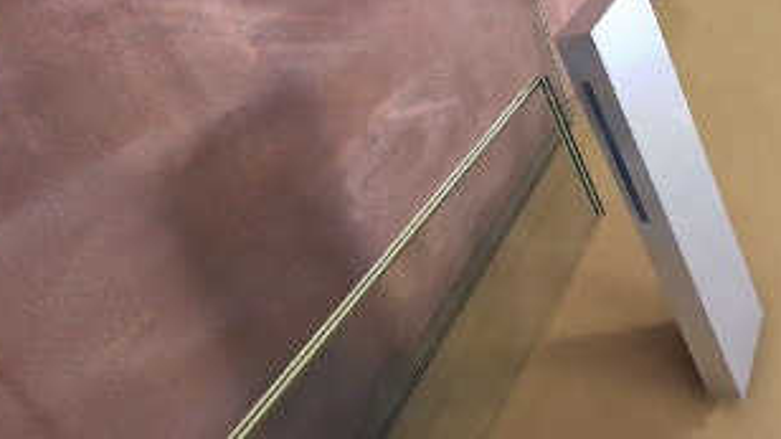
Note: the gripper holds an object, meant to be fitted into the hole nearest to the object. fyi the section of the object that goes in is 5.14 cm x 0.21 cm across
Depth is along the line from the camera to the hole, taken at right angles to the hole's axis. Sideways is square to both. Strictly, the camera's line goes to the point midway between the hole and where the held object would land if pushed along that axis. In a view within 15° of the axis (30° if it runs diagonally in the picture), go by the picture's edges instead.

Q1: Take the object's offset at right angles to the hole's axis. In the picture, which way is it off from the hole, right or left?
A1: left

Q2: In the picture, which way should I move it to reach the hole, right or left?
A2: right

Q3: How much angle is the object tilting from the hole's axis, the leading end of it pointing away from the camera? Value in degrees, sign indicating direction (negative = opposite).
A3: 1
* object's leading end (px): (575, 145)
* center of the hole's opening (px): (616, 155)
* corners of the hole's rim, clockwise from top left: (580, 82), (589, 81), (649, 222), (641, 222)
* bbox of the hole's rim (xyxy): [580, 81, 649, 222]
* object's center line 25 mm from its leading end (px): (539, 201)
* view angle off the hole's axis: 45°
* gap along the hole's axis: 3.6 mm
